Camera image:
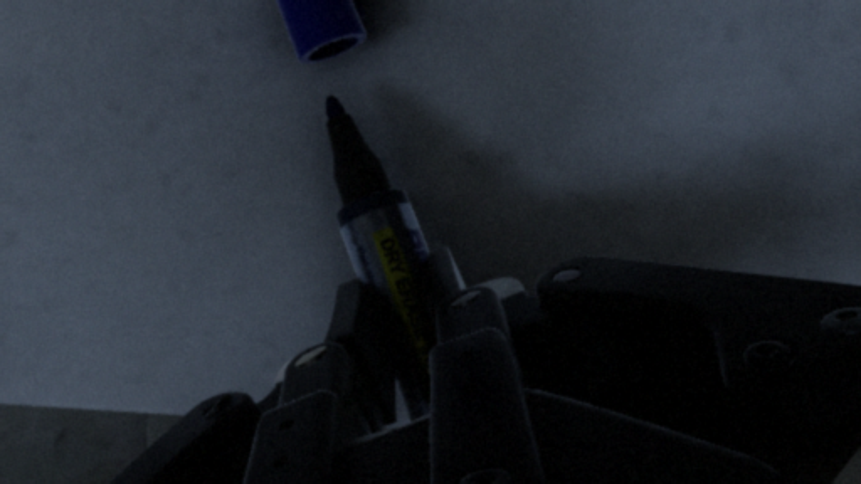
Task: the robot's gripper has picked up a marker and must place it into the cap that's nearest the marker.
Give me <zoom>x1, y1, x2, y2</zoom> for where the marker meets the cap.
<zoom>190, 30, 410, 250</zoom>
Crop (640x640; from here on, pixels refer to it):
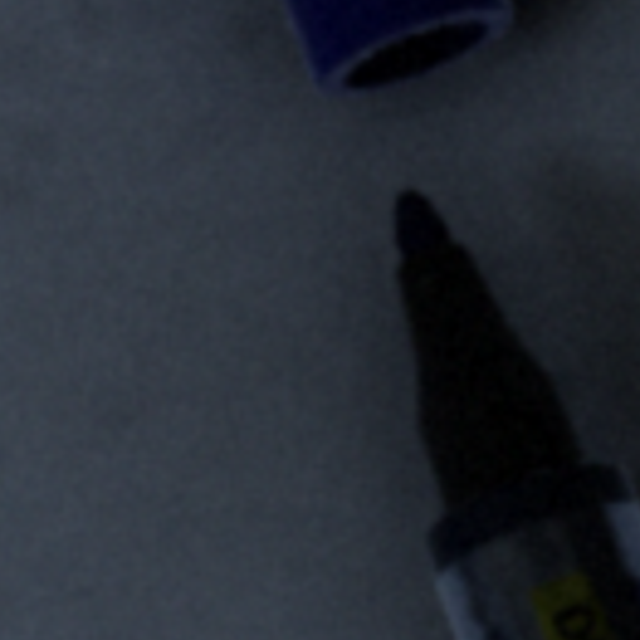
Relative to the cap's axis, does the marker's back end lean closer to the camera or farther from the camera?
closer
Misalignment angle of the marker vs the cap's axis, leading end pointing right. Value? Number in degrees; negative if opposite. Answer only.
1
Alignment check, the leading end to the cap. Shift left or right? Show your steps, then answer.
Leading end at (405, 191), cap at (415, 54)
Gap along the axis ≈ 10.8 mm
Pushed straight in, it lands at (358, 75)
Its miss has a component of 61.3 px left
Scale that way ≈ 11.43 px/mm
Offset = 61.3 / 11.43 = 5.4 mm
=> right
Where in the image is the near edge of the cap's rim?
(409, 35)
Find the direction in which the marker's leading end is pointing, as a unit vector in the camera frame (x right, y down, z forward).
[-0.36, -0.92, 0.17]
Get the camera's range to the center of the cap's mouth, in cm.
18.6 cm
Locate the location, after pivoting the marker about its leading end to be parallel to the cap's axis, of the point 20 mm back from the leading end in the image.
(491, 403)
